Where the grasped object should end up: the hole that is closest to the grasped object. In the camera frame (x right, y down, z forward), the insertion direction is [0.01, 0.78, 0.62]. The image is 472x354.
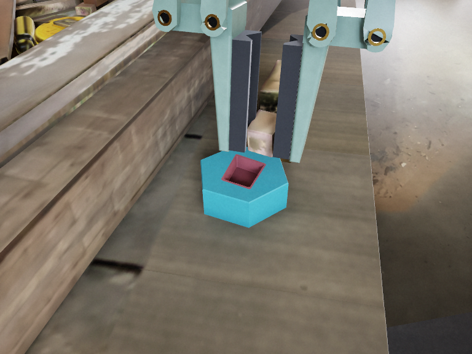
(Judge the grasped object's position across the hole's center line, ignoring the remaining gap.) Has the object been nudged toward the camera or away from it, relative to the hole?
Away from it

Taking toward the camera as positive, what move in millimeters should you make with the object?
2.1 mm

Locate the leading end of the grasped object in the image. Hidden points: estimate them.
(265, 142)

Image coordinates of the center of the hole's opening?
(242, 170)

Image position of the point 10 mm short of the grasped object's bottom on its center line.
(266, 125)

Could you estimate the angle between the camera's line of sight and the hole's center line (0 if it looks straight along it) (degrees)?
52 degrees

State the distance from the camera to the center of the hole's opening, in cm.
21.0 cm

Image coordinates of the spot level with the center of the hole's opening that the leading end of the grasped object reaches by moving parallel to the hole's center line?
(264, 168)
